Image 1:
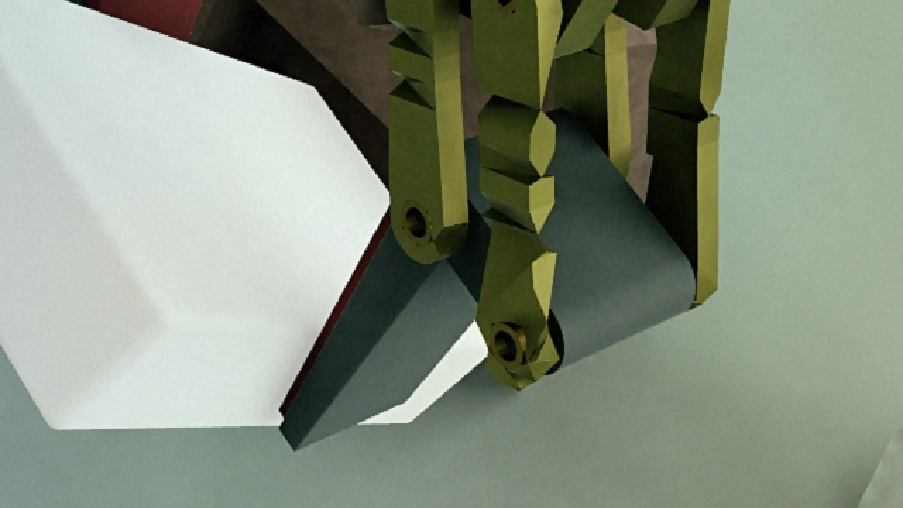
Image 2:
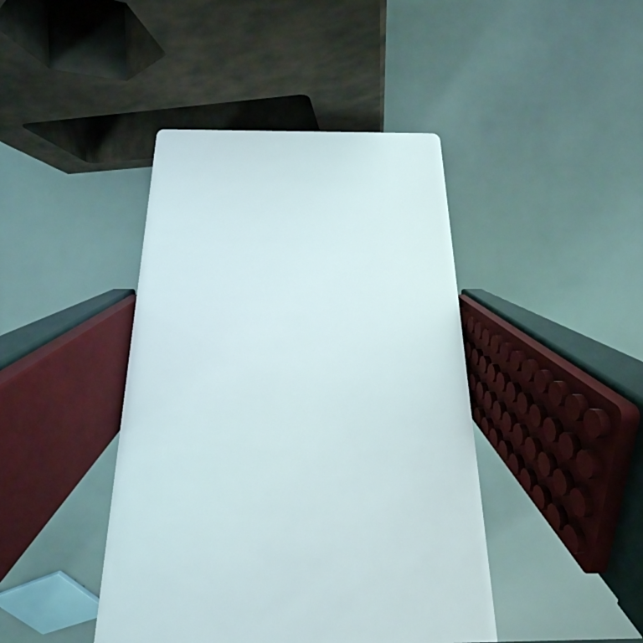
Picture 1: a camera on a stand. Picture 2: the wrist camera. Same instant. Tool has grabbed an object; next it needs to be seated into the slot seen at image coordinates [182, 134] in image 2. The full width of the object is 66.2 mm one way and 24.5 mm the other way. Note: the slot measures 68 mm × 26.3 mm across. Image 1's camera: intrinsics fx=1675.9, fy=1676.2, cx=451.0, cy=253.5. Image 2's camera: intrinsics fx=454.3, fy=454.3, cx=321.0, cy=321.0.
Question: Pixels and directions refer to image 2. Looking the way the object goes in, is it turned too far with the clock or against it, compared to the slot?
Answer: With it
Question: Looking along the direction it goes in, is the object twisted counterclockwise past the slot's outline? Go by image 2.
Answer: No.
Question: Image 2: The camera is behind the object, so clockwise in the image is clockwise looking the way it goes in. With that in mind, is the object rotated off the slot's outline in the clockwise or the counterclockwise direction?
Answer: It's rotated off in the clockwise direction.
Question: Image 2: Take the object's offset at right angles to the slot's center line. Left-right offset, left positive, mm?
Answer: -29.3 mm
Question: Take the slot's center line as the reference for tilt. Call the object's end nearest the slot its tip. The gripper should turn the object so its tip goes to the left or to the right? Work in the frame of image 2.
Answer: So the tip goes to the left.
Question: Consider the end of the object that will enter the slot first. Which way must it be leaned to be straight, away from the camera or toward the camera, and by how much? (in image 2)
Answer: Toward the camera, 17°
